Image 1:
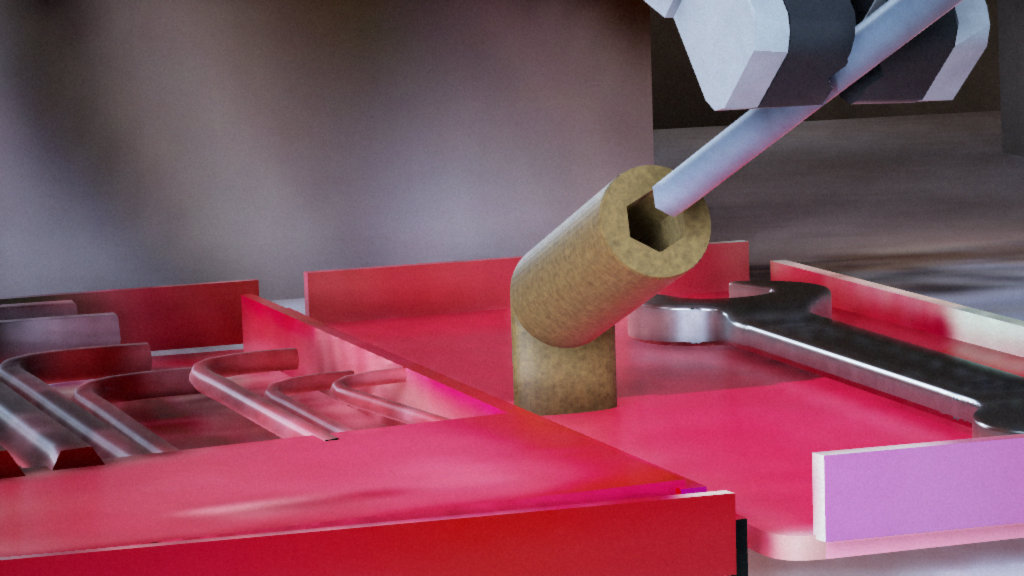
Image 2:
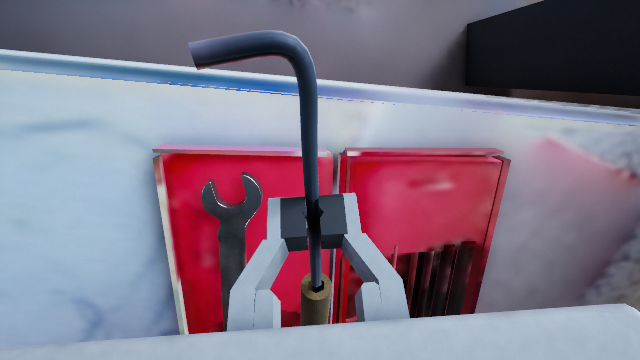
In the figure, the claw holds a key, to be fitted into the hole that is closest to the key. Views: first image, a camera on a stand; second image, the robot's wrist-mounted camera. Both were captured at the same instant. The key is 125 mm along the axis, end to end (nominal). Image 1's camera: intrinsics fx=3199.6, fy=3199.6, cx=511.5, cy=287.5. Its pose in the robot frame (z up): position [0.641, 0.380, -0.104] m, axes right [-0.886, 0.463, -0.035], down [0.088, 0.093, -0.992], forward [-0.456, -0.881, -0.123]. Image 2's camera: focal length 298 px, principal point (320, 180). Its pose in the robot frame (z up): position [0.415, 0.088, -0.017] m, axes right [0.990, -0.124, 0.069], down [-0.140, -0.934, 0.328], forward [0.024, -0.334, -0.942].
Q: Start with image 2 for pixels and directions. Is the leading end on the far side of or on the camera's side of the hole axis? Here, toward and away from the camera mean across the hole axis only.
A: camera's side

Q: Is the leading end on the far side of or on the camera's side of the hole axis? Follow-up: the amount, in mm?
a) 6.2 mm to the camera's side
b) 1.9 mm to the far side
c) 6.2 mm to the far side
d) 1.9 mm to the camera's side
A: d

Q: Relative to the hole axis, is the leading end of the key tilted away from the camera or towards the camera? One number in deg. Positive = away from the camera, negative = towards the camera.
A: 2

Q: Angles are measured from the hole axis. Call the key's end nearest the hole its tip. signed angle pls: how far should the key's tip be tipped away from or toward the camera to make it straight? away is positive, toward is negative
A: -2°

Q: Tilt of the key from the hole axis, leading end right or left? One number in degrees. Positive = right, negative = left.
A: 3

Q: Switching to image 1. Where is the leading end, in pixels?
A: (670, 197)

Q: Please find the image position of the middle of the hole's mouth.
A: (656, 220)

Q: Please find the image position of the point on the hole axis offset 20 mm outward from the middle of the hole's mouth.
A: (705, 182)

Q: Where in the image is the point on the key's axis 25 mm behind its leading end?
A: (743, 141)

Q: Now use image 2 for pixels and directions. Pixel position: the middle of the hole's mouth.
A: (316, 285)

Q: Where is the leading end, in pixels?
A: (316, 282)

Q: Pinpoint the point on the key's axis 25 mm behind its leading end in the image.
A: (314, 254)

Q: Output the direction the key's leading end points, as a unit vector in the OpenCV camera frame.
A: [0.02, 0.75, 0.66]

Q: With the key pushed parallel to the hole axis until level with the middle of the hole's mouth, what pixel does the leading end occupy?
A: (315, 288)

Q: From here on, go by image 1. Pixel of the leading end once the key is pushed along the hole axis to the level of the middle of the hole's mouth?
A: (656, 208)

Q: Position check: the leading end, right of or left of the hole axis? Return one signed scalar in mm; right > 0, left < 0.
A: 0.0
